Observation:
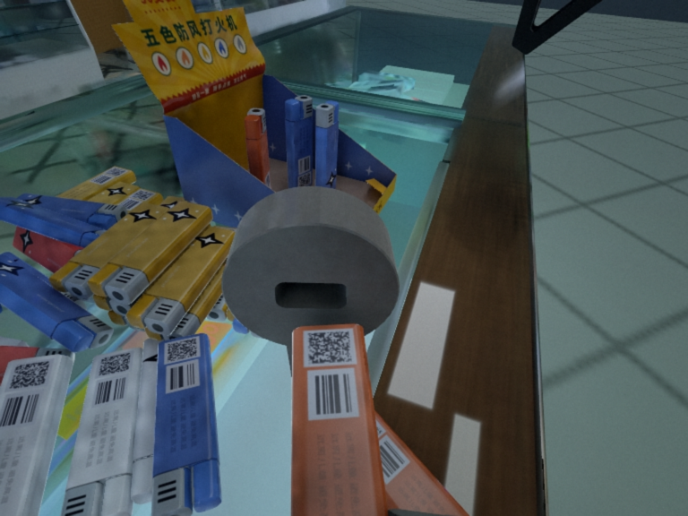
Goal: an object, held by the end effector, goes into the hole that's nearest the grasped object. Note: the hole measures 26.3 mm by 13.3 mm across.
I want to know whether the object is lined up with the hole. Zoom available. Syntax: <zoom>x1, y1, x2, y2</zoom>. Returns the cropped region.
<zoom>160, 196, 480, 516</zoom>
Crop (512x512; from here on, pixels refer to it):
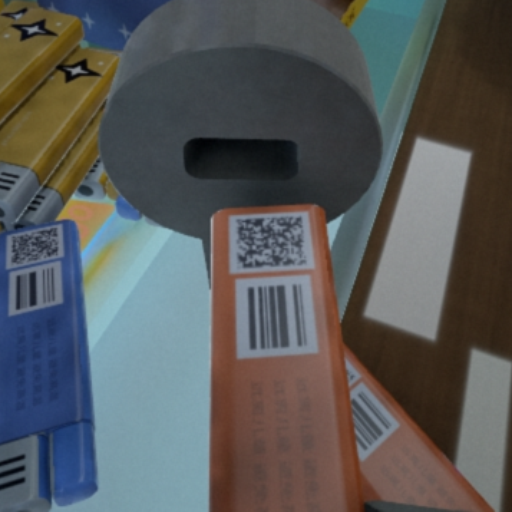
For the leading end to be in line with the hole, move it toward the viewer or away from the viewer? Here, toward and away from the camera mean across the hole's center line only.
toward
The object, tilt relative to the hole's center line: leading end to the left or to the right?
left
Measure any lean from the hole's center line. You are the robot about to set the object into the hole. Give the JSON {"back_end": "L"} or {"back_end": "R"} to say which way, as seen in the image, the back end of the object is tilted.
{"back_end": "R"}
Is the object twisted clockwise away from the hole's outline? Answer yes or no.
No
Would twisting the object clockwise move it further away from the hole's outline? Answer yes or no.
No
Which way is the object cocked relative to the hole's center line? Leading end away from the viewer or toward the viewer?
toward
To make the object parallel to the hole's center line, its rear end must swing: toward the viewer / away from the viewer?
toward
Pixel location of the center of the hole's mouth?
(242, 159)
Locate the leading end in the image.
(268, 219)
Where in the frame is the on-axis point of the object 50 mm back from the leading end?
(284, 478)
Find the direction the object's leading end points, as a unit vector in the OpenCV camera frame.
[-0.08, -0.73, 0.68]
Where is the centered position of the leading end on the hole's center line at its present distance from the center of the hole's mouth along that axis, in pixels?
(240, 194)
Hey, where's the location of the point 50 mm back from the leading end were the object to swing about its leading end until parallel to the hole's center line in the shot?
(269, 469)
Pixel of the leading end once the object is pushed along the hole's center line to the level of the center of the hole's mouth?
(268, 185)
